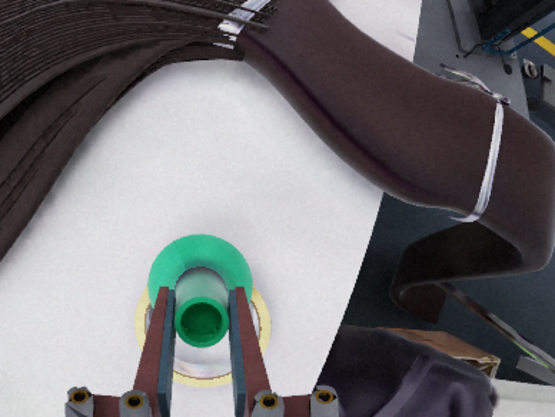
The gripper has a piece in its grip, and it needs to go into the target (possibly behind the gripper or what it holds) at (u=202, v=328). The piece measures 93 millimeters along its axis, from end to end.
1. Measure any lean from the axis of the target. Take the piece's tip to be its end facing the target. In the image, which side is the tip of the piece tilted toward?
Left
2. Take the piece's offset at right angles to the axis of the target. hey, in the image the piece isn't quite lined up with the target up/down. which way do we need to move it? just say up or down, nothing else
down
